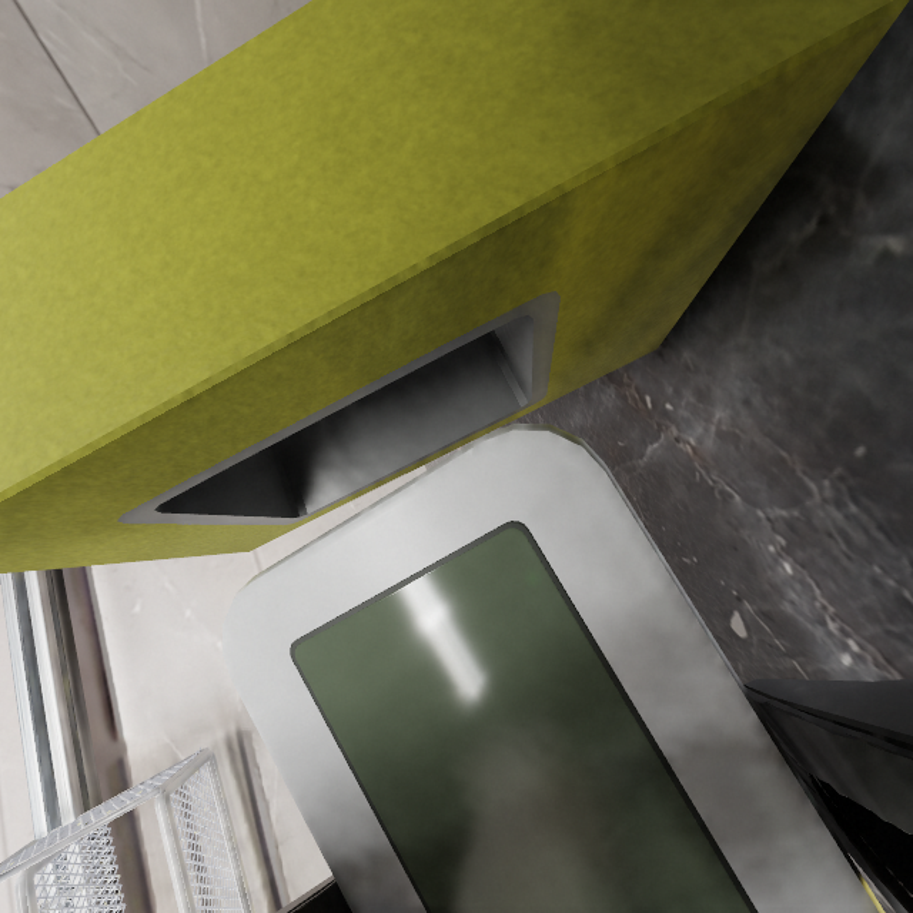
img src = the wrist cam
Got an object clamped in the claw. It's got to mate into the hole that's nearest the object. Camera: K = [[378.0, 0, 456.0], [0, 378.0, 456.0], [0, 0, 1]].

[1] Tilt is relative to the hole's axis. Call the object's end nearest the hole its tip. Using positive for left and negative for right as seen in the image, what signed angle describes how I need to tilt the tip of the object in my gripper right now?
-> -7°
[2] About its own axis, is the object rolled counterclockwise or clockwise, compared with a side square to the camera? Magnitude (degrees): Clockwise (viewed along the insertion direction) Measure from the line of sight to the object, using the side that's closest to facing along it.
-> counterclockwise, 20 degrees
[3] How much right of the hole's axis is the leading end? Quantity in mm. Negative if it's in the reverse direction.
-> 0
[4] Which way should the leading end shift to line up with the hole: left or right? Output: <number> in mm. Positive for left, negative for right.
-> 0
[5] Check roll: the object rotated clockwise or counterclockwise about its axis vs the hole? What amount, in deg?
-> counterclockwise, 6 degrees
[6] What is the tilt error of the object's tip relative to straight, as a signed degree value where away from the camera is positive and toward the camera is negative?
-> -9°
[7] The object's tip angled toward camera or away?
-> toward
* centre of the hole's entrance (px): (381,444)
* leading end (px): (401,494)
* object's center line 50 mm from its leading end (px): (519,700)
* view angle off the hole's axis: 70 degrees
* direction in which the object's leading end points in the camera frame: [-0.51, -0.86, 0.07]
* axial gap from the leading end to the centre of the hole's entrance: 12 mm
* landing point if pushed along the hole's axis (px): (380,445)
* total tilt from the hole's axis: 11 degrees
